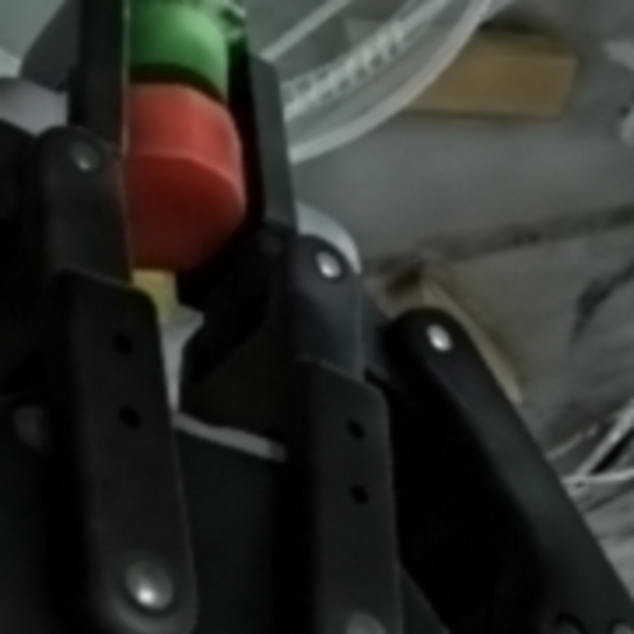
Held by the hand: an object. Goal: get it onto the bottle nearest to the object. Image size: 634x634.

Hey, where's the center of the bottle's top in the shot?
(157, 116)
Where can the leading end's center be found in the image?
(156, 144)
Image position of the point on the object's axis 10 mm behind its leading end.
(156, 193)
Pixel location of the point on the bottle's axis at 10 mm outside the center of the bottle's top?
(157, 164)
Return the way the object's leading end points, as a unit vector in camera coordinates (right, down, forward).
[-0.07, -0.61, 0.79]
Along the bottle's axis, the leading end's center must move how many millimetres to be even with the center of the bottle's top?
4.1 mm
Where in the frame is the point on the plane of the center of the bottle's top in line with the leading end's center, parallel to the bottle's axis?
(156, 125)
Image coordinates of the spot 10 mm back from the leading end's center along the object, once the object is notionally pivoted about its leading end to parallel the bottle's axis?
(156, 193)
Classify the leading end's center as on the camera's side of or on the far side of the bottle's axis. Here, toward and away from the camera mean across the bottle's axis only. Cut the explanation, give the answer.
Far side
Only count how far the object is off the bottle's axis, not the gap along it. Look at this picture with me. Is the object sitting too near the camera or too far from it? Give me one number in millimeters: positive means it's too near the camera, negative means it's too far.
-1.6 mm
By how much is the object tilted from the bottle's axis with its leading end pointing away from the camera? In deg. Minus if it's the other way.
0
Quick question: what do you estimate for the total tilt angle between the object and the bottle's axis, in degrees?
1°
